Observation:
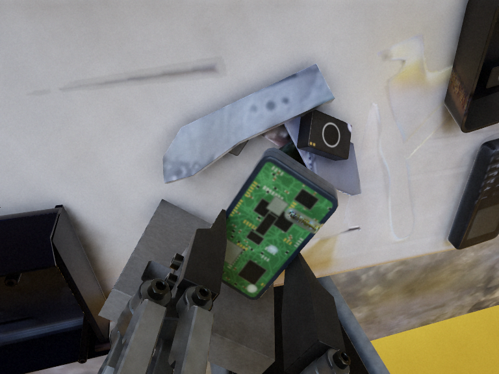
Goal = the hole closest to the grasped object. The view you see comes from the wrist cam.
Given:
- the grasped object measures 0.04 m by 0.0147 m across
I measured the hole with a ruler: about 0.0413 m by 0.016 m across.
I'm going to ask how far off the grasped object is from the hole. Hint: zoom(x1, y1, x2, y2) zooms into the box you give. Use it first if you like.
zoom(100, 134, 340, 374)
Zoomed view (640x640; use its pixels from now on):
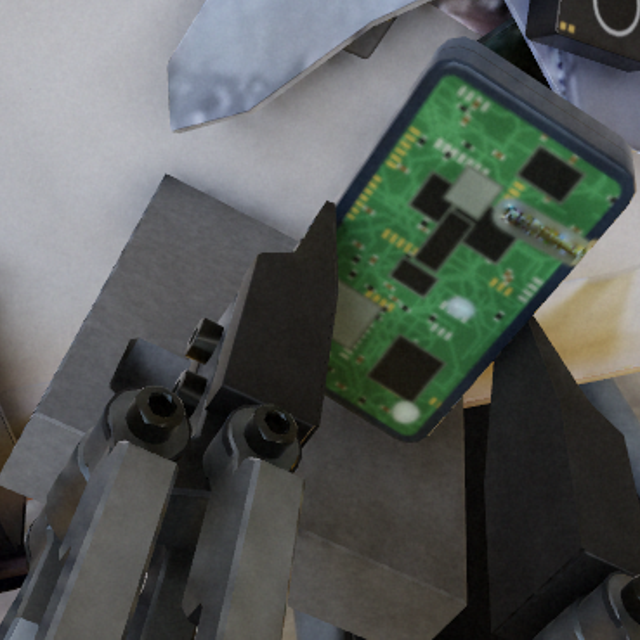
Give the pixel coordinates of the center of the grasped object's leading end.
(336, 377)
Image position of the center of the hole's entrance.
(213, 403)
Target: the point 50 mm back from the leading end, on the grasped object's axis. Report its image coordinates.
(475, 196)
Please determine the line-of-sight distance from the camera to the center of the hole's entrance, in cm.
19.8 cm
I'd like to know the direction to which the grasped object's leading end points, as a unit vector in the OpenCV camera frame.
[-0.52, 0.75, 0.42]
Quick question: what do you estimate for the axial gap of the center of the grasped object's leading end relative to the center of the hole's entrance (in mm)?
20 mm
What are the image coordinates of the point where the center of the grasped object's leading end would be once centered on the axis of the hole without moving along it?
(256, 340)
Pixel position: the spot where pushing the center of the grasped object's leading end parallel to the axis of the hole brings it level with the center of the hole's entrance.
(290, 437)
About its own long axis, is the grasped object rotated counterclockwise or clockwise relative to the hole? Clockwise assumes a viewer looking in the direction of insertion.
clockwise
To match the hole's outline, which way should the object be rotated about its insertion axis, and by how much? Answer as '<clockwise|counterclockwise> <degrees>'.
counterclockwise 9
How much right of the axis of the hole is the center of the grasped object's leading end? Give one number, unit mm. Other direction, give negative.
17
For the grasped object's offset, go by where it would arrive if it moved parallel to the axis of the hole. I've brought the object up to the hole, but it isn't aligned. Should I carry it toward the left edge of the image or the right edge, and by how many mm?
The left edge, 17 mm
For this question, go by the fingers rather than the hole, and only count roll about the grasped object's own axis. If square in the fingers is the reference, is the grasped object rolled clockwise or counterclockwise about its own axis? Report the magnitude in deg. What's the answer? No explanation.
clockwise, 10°
